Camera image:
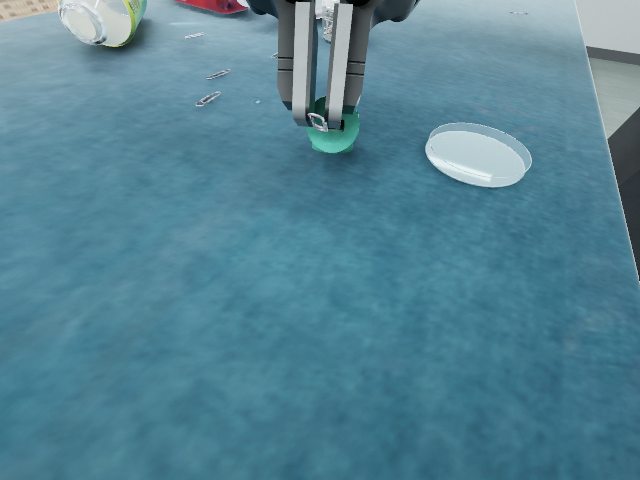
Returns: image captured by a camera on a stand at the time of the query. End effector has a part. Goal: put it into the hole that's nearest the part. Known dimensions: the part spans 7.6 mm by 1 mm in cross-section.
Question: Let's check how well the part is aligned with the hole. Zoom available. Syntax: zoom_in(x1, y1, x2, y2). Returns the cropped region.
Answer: zoom_in(280, 80, 380, 180)
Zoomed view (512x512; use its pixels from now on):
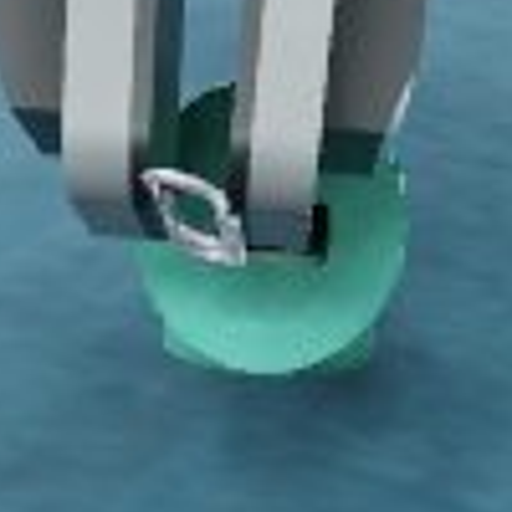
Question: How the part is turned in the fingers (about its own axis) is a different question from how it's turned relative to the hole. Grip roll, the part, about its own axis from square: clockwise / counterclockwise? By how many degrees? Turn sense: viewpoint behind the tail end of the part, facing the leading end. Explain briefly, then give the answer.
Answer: Across its leading end, its midline runs from (179, 245) to (238, 263)
Square in the fingers, that would run from (178, 252) to (239, 257)
So it's rolled about 12° clockwise
Answer: clockwise, 12°
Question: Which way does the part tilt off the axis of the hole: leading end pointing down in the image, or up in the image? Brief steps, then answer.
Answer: Leading end at (208, 254)
20 mm back along its center line: (194, 207)
If it were straight, that would be at (193, 270)
The difference has a component of 62.0 px up in the image
At about 13.42 px/mm, that's 62.0 / 13.42 = 4.6 mm
Its tail end leans asin(4.6 / 20) = 13° that way, so its leading end points down in the image
Answer: down
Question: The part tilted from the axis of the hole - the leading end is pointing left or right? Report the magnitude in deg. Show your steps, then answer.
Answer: Leading end at (208, 254)
20 mm back along its center line: (194, 207)
If it were straight, that would be at (193, 270)
The difference has a component of 1.3 px right
At about 12.2 px/mm, that's 1.3 / 12.2 = 0.1 mm
Its tail end leans asin(0.1 / 20) = 0° that way
Answer: 0°
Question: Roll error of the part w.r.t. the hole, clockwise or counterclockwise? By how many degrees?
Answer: clockwise, 13°
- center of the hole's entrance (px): (268, 231)
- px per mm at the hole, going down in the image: 11.0
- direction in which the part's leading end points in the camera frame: [0.06, -0.24, 0.97]
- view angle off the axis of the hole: 3°
